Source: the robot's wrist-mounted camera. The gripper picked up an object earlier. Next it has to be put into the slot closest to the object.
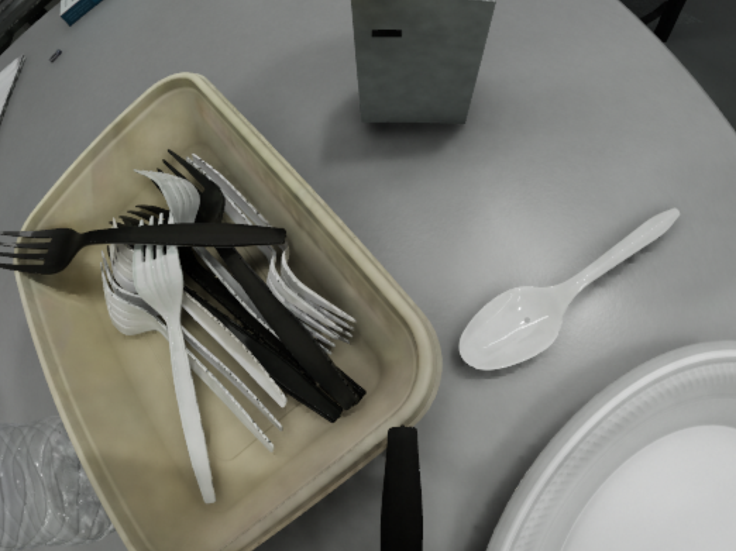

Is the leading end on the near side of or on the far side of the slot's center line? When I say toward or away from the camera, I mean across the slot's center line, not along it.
Near side

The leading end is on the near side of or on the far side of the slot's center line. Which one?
Near side

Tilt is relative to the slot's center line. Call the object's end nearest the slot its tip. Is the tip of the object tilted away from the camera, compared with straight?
No

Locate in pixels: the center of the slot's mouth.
(386,33)

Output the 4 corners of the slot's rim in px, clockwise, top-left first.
(370,29), (402,29), (401,37), (371,37)

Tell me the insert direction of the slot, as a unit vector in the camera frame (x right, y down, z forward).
[0.00, -0.99, 0.13]

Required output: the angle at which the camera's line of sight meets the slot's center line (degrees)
39

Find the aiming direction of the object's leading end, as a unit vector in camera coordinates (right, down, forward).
[-0.02, -1.00, 0.08]

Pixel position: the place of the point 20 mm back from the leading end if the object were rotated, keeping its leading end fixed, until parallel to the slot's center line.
(402,497)

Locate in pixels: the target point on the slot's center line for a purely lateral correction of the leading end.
(387,424)

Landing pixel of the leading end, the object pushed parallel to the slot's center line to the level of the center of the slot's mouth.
(397,28)
